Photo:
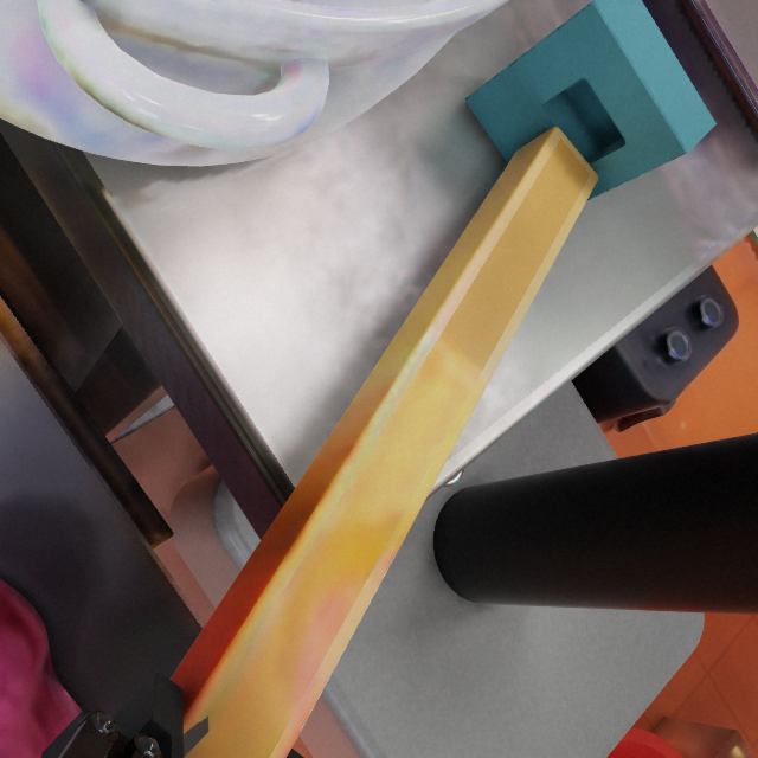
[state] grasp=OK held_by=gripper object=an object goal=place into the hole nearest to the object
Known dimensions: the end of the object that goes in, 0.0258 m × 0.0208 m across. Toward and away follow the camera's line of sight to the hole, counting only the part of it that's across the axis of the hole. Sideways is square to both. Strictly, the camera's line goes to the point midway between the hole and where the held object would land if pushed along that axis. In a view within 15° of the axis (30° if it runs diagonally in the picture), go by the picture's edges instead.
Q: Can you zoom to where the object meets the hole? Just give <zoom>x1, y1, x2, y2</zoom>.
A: <zoom>290, 0, 690, 400</zoom>
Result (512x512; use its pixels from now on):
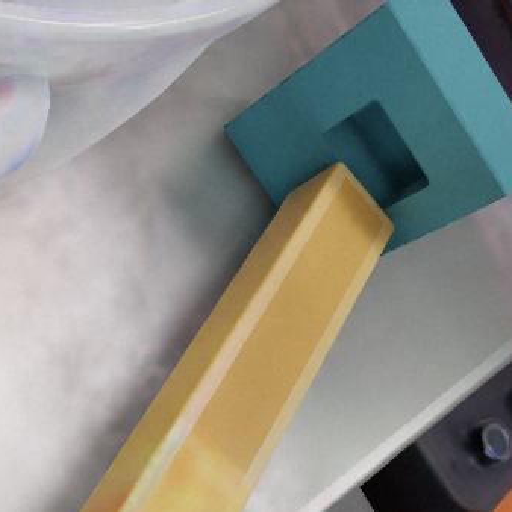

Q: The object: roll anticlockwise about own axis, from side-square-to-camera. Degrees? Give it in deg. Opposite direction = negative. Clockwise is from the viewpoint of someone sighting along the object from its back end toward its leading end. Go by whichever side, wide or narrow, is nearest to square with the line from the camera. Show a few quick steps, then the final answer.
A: Across its leading end, its midline runs from [314, 174] to [370, 240]
Square to the camera, that would run from [304, 186] to [381, 230]
So it's rolled about 24° clockwise
Answer: -24

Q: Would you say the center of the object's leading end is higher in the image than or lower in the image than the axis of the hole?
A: Lower

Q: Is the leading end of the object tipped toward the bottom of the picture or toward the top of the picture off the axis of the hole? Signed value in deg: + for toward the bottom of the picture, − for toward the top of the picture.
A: -11

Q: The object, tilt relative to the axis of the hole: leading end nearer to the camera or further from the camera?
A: Further

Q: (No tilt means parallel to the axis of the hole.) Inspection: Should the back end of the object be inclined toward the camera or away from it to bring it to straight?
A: The back end should be inclined 6° away from the camera.

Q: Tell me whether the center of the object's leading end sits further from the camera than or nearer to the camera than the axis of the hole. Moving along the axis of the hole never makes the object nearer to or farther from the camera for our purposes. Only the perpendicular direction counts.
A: Further

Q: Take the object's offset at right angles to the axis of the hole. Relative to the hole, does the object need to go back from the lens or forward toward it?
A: Forward toward the lens, 16.9 mm.

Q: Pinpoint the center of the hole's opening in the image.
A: [375, 159]

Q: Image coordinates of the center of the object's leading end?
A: [342, 208]

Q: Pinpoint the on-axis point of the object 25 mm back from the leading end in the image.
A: [312, 259]

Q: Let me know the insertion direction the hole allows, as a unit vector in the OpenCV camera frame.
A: [0.64, -0.60, 0.48]

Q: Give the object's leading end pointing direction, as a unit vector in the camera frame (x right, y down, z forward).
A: [0.45, -0.70, 0.55]

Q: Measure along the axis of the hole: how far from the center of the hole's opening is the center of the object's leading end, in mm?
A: 3.2 mm

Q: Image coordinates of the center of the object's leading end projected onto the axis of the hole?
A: [368, 164]

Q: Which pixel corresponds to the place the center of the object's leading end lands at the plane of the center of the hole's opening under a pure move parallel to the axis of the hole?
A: [348, 202]
